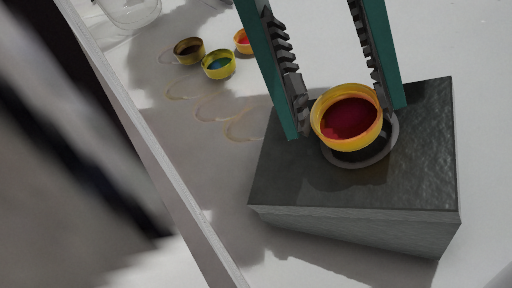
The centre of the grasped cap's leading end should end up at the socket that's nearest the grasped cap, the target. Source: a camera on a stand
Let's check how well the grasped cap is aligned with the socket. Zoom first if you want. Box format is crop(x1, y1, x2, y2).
crop(270, 60, 420, 210)
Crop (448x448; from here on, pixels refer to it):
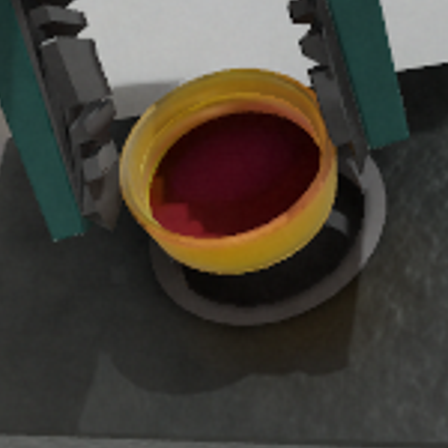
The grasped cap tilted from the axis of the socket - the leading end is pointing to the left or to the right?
left
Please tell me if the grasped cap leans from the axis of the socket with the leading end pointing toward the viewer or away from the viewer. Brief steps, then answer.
If it were straight, the grasped cap would be seen about 39° from end-on
It's seen about 34° from end-on
Its rear end leans 39 - 34 = 5° toward the viewer, so its leading end points away from the viewer
So: away
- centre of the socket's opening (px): (260, 219)
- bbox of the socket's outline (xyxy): [167, 138, 363, 306]
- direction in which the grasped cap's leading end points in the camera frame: [0.44, 0.47, 0.76]
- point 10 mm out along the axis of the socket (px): (236, 180)
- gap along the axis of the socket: 9.8 mm
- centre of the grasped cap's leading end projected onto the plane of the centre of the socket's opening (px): (261, 232)
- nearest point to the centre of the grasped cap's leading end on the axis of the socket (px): (237, 181)
